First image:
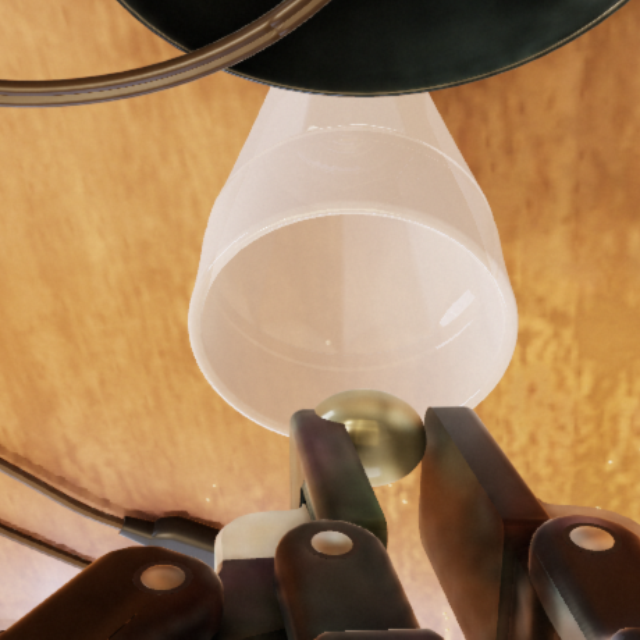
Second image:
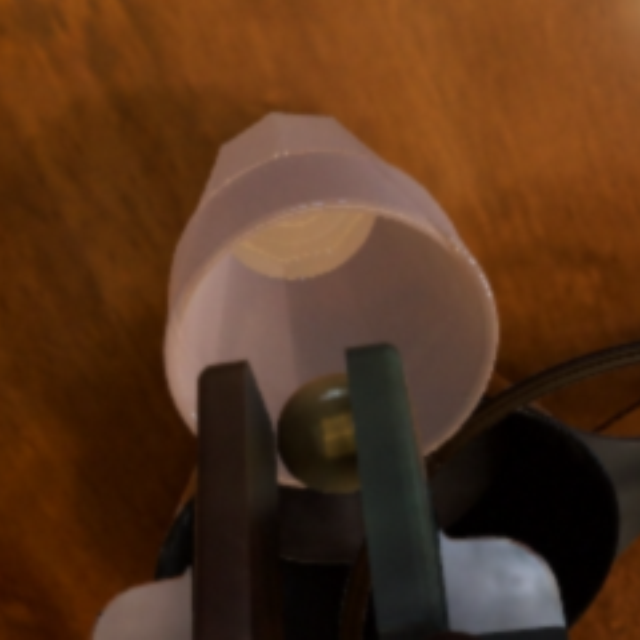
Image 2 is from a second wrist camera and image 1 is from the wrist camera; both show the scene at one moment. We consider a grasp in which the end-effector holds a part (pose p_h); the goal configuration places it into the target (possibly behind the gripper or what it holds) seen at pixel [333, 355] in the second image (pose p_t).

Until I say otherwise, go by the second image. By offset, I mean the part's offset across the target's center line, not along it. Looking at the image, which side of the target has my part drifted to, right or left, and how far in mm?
Left, 2.0 mm
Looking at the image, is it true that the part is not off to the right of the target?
Yes
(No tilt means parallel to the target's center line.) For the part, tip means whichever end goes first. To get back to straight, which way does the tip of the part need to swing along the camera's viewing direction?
Toward the camera
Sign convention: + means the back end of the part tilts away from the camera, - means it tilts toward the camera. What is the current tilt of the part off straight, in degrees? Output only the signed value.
-4
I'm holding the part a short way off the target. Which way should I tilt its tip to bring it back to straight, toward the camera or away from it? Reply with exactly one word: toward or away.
toward
